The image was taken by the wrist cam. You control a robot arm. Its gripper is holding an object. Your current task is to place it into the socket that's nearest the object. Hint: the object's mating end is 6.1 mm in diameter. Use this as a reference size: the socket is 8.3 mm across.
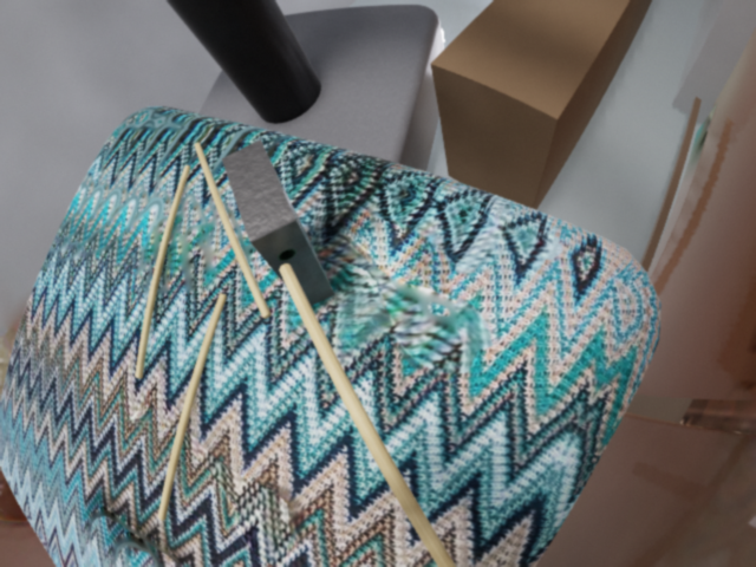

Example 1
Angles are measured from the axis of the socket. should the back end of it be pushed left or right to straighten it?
left
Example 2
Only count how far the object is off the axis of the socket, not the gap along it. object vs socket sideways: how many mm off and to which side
3.4 mm, left
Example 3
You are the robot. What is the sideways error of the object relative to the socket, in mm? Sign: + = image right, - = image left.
-3.4 mm
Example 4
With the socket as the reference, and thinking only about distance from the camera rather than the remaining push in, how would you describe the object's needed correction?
Further from the camera
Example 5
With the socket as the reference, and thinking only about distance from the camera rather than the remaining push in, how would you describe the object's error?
Closer to the camera than the target
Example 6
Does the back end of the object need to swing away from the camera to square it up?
No
